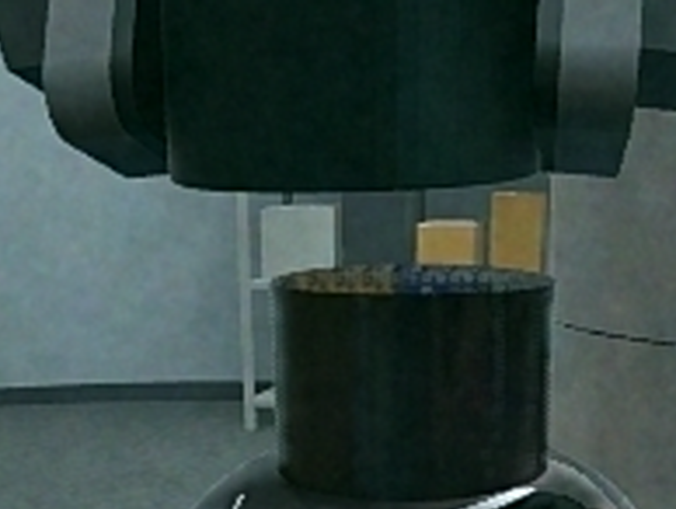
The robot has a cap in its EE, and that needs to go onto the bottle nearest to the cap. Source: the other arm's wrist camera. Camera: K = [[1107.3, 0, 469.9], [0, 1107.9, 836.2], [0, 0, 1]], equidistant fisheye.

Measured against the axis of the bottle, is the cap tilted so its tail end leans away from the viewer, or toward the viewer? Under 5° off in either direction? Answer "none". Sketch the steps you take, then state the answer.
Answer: If it were straight, the cap would be seen about 90° from end-on
It's seen about 83° from end-on
Its tail end leans 90 - 83 = 7° toward the viewer, so its leading end points away from the viewer
Final answer: Toward

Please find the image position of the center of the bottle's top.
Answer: [412, 275]

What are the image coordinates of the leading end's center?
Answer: [355, 166]

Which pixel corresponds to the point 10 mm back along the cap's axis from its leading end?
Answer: [354, 42]

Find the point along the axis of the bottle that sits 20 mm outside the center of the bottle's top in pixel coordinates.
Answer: [415, 46]

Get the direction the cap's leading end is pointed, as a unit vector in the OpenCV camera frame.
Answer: [-0.02, 0.74, 0.67]

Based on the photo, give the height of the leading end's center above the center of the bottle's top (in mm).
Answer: 9.6 mm

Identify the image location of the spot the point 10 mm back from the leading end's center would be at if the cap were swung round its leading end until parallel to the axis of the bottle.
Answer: [355, 42]

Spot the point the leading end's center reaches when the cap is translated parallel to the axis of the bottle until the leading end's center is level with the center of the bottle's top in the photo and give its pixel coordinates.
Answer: [355, 285]
